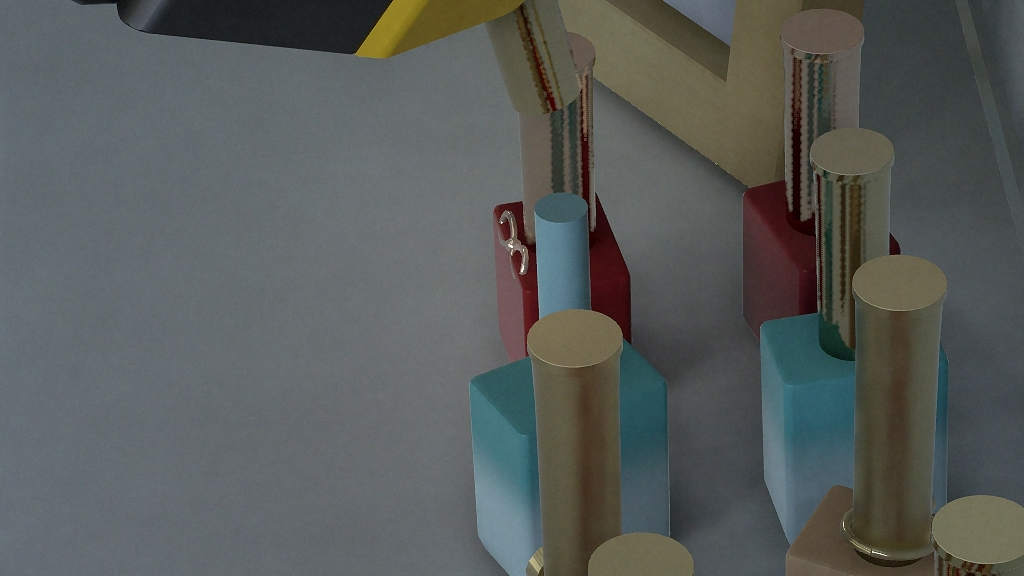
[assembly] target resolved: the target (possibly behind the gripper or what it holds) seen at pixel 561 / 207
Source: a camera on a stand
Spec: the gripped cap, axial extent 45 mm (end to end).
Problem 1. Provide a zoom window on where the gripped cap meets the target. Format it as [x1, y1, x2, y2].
[360, 0, 810, 450]
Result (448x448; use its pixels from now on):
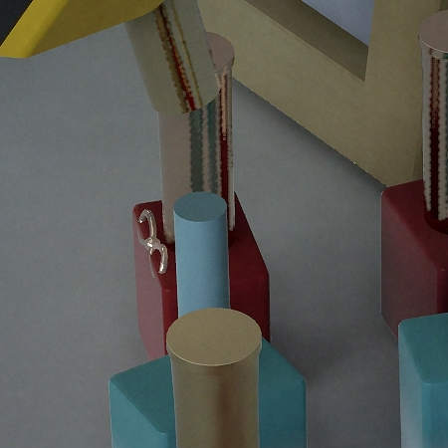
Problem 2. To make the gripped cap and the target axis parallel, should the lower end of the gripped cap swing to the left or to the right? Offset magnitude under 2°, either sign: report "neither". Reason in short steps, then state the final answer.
Lower end at x=185, y=92
10 mm back along its center line: x=170, y=44
If it were straight, that would be at x=183, y=42
The difference has a component of 13.1 px to the left
At about 5.99 px/mm, that's 13.1 / 5.99 = 2.2 mm
Its top leans asin(2.2 / 10) = 13° that way, so its lower end points to the right
Answer: Left
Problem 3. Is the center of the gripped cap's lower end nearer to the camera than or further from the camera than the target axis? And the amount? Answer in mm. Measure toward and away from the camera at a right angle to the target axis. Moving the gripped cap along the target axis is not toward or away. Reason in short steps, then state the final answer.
Lower end at x=185, y=92, target at x=200, y=206
Gap along the axis ≈ 27.2 mm
Pushed straight on, it lands at x=190, y=224
Its miss has a component of 17.2 px nearer to the camera
Scale that way ≈ 3.28 px/mm
Offset = 17.2 / 3.28 = 5.2 mm
Answer: 5.2 mm nearer
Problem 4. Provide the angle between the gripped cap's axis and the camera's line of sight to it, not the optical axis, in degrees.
57
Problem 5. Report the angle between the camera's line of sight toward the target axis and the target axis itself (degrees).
55
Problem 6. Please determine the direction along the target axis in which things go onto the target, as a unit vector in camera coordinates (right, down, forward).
[0.04, 0.81, 0.59]
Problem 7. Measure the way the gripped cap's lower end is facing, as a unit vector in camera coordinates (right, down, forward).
[0.26, 0.77, 0.59]
